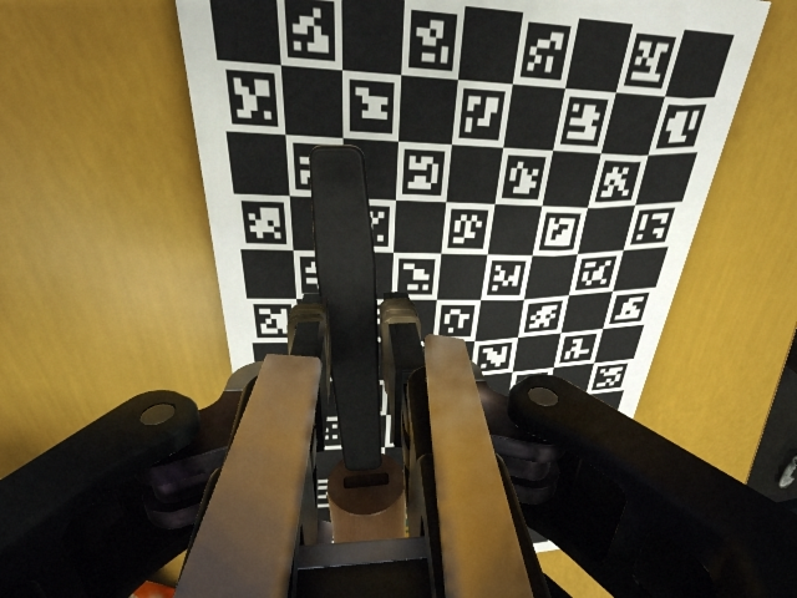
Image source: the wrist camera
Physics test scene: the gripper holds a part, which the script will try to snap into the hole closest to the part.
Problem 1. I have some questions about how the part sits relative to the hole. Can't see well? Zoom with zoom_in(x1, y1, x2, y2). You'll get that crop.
zoom_in(260, 370, 430, 540)
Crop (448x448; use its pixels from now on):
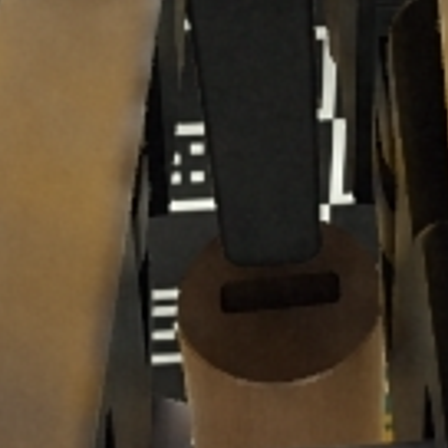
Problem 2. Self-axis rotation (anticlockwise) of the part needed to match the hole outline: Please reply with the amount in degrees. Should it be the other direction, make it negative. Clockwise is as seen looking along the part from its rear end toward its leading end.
0
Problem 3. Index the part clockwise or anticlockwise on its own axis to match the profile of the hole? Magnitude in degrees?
0 deg
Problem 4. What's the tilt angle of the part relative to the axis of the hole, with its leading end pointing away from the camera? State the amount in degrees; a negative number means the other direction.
-1
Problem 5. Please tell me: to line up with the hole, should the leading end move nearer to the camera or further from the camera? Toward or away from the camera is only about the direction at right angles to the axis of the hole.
Nearer
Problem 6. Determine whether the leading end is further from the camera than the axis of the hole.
Yes
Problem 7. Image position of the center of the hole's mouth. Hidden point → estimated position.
[280, 292]
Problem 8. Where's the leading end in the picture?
[274, 258]
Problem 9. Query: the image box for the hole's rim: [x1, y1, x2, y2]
[219, 270, 342, 314]
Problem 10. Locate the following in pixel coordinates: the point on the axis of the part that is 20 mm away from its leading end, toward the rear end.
[264, 139]
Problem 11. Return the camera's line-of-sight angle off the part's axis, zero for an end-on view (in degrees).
42 deg
